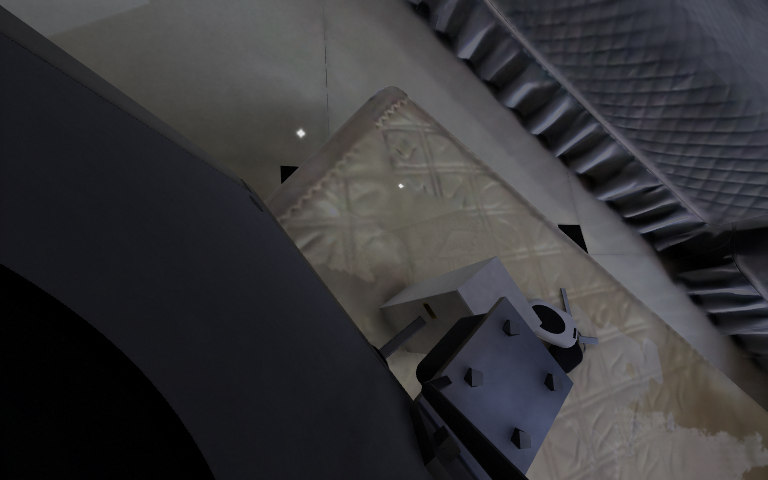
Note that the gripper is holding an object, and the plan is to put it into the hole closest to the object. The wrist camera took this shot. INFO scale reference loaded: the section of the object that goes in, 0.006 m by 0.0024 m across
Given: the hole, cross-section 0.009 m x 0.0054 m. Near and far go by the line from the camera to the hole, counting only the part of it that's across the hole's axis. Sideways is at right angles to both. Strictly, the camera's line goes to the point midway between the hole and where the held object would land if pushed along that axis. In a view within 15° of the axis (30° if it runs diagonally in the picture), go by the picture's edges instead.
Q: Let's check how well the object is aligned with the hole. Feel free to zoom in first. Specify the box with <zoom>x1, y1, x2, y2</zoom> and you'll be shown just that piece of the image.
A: <zoom>380, 270, 480, 370</zoom>
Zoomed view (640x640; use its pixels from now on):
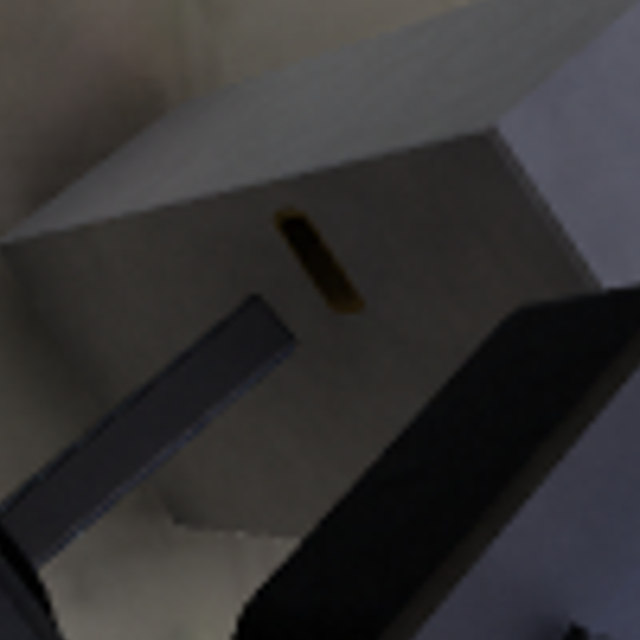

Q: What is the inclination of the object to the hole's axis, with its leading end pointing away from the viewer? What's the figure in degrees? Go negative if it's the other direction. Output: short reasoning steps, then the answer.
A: If it were straight, the object would be seen about 66° from end-on
It's seen about 71° from end-on
Its rear end leans 71 - 66 = 5° away from the viewer, so its leading end points toward the viewer
Answer: -5

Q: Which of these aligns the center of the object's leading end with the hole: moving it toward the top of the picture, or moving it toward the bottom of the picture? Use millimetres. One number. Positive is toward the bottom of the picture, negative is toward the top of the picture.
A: -1.5
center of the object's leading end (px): x=277, y=318
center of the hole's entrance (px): x=317, y=261
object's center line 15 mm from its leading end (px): x=149, y=426
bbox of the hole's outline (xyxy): [279, 217, 355, 304]
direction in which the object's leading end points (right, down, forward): [0.77, -0.51, 0.38]
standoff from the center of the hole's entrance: 5.0 mm
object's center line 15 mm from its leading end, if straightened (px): x=153, y=423
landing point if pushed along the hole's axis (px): x=316, y=285
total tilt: 5°
